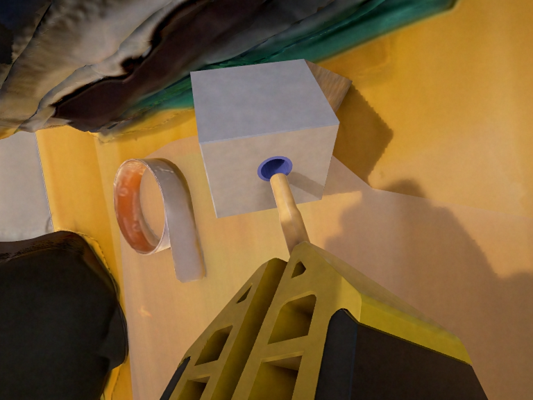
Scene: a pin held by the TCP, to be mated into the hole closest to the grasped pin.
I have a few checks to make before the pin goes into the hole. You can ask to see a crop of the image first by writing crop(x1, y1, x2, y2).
crop(200, 130, 350, 280)
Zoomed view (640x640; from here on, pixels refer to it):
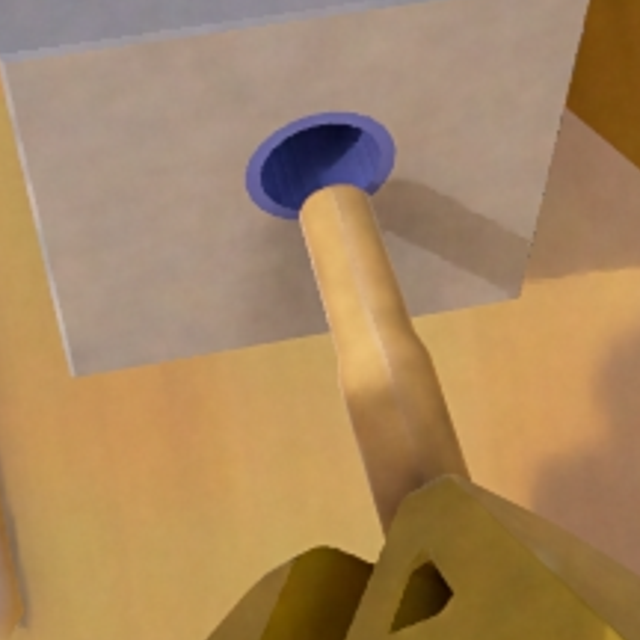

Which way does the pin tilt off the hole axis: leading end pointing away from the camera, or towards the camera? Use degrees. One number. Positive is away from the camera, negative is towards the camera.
-13

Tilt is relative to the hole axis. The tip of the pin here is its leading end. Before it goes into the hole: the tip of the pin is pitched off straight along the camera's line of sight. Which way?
Toward the lens
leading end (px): [331, 199]
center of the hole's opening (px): [320, 168]
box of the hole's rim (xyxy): [260, 123, 381, 210]
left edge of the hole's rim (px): [261, 187]
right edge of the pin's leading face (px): [366, 188]
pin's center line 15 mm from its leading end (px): [386, 376]
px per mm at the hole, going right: 12.8
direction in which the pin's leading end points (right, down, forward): [-0.25, -0.88, 0.39]
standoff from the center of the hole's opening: 0.0034 m
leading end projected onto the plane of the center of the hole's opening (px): [321, 167]
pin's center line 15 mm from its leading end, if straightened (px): [381, 355]
